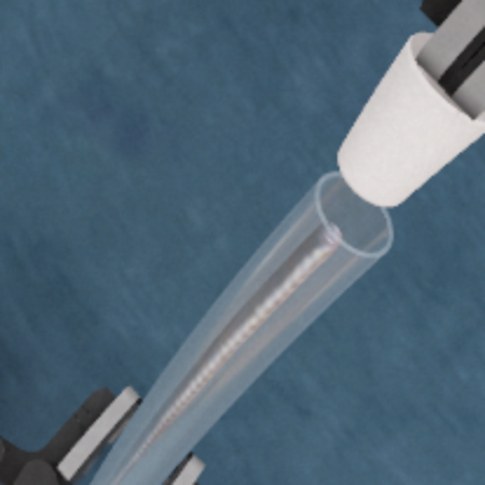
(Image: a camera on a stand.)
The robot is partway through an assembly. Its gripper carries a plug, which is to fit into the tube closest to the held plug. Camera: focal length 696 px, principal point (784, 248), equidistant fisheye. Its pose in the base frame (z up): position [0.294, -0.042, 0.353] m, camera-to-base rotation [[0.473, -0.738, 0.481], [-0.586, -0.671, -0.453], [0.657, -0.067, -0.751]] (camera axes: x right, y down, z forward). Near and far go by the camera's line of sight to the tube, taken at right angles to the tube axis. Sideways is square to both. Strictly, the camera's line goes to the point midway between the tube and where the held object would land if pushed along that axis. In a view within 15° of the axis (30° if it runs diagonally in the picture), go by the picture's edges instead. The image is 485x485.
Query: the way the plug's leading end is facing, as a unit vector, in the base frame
[-0.71, -0.03, -0.70]
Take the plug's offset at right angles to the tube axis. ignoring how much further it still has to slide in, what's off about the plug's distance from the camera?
it's too close
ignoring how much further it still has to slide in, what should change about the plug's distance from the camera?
make it farther
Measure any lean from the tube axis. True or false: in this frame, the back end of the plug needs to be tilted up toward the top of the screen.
False
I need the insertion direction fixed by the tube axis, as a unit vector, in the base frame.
[-0.70, 0.05, -0.72]
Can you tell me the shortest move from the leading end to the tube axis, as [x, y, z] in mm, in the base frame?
[8.5, -3.5, -8.5]
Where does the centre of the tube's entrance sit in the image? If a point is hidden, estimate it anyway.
(356, 212)
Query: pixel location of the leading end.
(369, 176)
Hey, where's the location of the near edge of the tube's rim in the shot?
(336, 233)
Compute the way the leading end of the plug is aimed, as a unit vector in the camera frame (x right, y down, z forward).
[-0.78, 0.59, 0.20]
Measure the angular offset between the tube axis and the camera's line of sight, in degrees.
53°
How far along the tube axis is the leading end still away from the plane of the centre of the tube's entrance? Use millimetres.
17.0 mm
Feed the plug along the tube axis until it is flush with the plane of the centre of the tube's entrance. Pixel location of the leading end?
(319, 227)
